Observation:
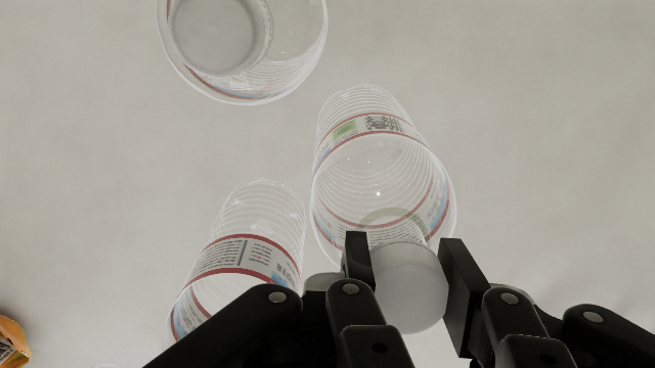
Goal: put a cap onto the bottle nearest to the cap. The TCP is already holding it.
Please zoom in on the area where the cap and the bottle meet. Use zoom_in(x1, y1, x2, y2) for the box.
zoom_in(330, 170, 490, 330)
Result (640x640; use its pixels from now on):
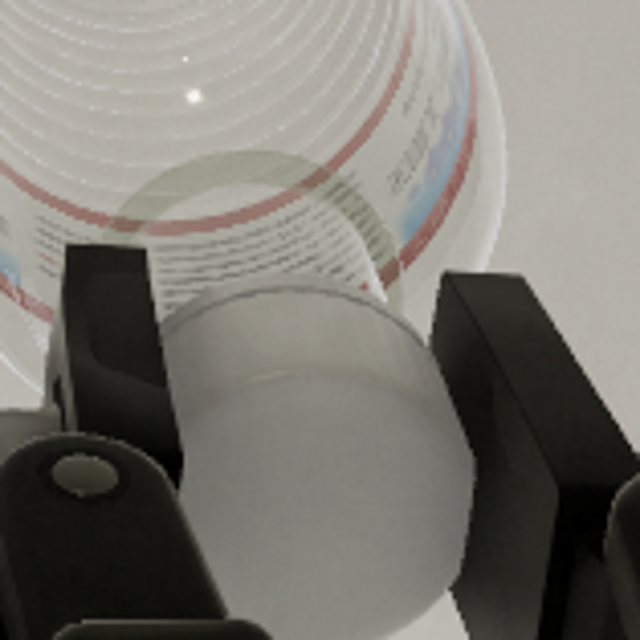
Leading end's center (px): (279, 423)
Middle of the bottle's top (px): (245, 301)
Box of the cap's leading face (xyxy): [112, 274, 446, 563]
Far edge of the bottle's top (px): (280, 434)
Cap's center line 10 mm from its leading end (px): (297, 488)
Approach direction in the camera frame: [0.00, -0.36, 0.93]
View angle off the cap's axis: 32°
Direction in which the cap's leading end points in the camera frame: [-0.01, -0.34, 0.94]
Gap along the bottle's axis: 18.7 mm
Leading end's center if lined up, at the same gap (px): (272, 405)
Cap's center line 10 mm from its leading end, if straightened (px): (296, 489)

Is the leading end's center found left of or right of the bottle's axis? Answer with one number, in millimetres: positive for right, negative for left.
+0.1

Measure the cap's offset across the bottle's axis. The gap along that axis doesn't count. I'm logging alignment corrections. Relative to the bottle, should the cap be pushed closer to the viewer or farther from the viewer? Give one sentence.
It should be pushed closer to the viewer.

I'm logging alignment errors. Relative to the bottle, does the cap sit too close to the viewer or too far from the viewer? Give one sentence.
It sits too far from the viewer.
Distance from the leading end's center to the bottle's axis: 1.8 mm
